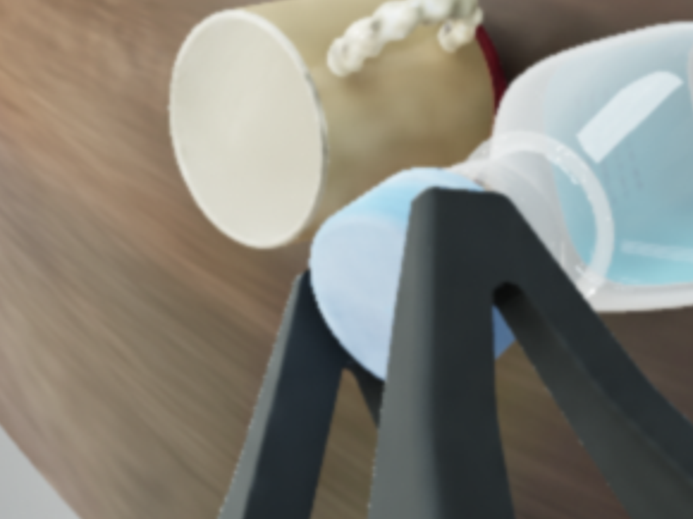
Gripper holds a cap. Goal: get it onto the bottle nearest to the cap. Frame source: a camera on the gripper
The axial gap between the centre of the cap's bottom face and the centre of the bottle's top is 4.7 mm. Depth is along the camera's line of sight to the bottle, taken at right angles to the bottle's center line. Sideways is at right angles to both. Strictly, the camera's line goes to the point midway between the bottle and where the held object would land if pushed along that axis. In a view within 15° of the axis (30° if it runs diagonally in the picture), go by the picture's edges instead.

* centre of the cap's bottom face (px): (452, 258)
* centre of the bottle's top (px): (468, 251)
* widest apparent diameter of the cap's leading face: 202 px
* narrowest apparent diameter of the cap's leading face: 140 px
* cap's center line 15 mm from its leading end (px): (390, 308)
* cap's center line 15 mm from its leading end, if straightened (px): (382, 287)
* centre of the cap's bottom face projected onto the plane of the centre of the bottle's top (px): (471, 249)
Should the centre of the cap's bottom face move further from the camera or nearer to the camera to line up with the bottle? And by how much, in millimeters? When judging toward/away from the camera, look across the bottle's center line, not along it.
further, 0.8 mm
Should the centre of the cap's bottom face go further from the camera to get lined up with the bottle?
yes
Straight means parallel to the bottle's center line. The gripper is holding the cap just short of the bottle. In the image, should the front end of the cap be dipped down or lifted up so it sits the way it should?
down
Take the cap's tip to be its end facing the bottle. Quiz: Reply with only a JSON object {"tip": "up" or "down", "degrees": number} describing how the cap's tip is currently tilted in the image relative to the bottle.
{"tip": "up", "degrees": 12}
